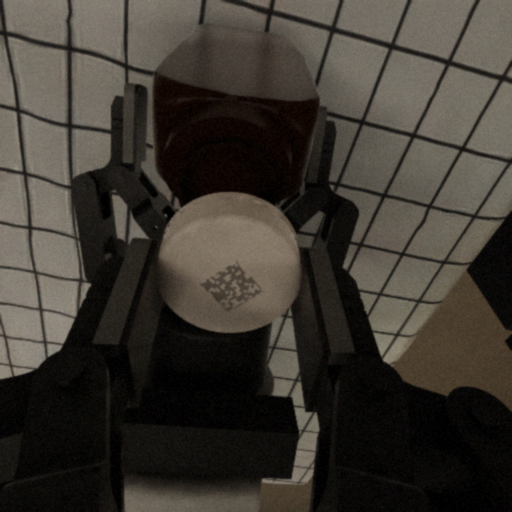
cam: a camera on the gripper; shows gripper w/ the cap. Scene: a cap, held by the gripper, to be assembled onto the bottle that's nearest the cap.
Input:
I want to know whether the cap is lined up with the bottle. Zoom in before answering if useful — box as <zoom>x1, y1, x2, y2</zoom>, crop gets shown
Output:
<zoom>140, 80, 410, 350</zoom>
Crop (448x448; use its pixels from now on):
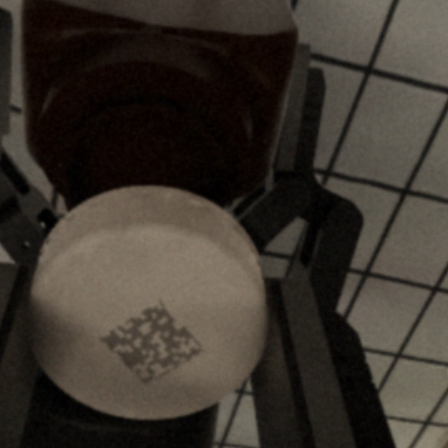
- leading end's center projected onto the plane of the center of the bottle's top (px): [155, 218]
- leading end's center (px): [150, 289]
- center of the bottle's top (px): [144, 186]
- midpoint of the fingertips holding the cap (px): [147, 335]
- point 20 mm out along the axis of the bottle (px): [138, 243]
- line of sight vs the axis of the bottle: 29°
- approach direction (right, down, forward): [0.00, -0.61, 0.79]
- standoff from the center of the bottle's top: 23 mm

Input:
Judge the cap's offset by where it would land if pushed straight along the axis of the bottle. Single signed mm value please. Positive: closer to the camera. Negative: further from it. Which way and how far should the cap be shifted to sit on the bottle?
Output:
7

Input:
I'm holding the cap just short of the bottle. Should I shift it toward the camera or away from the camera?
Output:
I should shift it toward the camera.
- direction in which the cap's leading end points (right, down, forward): [-0.02, -0.55, 0.83]

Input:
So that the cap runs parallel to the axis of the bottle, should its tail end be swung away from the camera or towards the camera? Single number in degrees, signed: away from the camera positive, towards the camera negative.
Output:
4

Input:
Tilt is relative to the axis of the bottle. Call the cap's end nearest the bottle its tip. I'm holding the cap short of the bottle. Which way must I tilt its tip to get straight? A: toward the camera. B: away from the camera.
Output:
A
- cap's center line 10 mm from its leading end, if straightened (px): [147, 326]
